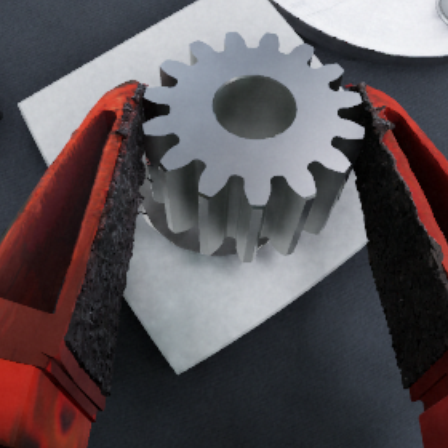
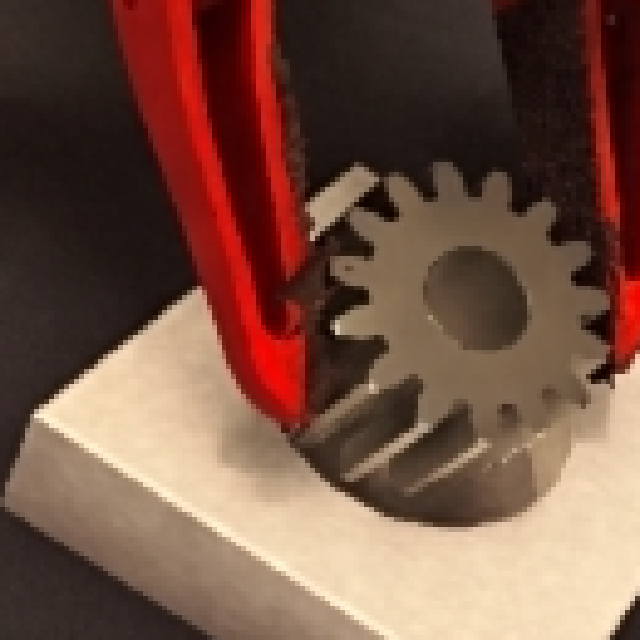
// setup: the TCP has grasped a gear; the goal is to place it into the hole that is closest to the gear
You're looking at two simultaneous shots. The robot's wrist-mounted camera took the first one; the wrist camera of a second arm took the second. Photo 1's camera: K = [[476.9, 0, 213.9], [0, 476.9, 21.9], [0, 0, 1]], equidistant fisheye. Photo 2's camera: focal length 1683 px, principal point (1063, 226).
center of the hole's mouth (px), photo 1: (220, 163)
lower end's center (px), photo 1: (246, 176)
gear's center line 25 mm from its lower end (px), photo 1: (254, 106)
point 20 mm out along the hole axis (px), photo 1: (221, 142)
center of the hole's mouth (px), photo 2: (430, 406)
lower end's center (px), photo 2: (399, 357)
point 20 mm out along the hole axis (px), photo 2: (476, 323)
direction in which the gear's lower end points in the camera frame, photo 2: [-0.69, 0.38, 0.62]
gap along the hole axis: 7 mm
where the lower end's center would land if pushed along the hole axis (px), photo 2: (383, 388)
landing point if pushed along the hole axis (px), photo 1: (243, 182)

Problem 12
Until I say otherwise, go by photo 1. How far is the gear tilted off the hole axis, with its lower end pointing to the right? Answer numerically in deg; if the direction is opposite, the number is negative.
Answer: -1

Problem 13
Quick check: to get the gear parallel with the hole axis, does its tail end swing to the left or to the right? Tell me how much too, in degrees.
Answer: left, 1 degree

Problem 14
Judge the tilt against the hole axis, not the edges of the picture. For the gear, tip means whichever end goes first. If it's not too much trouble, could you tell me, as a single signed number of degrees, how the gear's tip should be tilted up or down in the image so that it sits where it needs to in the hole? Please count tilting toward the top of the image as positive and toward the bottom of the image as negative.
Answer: +20°

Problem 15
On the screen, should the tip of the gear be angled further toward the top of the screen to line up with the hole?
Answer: Yes

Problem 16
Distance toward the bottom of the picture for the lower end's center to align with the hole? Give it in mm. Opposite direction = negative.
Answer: -5

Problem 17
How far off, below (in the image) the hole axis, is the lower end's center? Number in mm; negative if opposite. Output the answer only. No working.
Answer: 5

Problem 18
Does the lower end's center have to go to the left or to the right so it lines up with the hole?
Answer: left

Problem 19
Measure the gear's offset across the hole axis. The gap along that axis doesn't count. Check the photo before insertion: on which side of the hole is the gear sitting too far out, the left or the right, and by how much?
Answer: The right, 6 mm

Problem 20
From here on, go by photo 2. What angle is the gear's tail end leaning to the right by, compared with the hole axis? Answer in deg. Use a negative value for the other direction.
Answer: 13

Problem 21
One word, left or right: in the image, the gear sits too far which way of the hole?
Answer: left

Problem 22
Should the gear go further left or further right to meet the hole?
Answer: right
